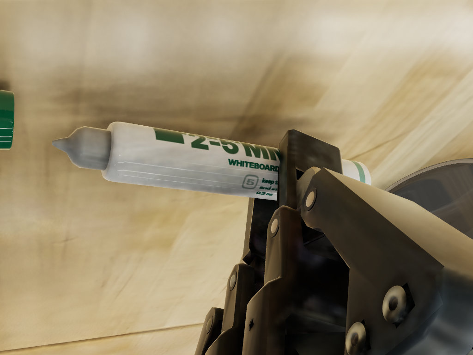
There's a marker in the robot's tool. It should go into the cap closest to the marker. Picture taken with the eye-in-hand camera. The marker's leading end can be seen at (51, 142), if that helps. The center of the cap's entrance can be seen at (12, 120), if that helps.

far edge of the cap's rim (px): (10, 121)
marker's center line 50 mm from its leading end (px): (216, 165)
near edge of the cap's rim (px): (13, 120)
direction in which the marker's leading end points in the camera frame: [-0.89, -0.12, -0.44]
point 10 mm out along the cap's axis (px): (52, 124)
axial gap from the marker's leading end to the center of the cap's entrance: 10.4 mm
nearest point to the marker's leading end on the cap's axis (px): (53, 124)
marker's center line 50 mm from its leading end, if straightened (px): (214, 153)
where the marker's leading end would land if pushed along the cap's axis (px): (10, 139)
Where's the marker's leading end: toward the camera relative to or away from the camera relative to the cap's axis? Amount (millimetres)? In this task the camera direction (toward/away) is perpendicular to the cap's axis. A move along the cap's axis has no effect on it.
Unclear from this view: somewhere between 1.0 mm toward and 15.0 mm away. I'd look again from closer, or from another side.
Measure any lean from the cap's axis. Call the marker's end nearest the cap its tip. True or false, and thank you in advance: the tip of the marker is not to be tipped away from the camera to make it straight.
True
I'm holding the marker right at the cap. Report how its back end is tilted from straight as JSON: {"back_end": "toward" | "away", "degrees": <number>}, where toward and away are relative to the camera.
{"back_end": "toward", "degrees": 2.7}
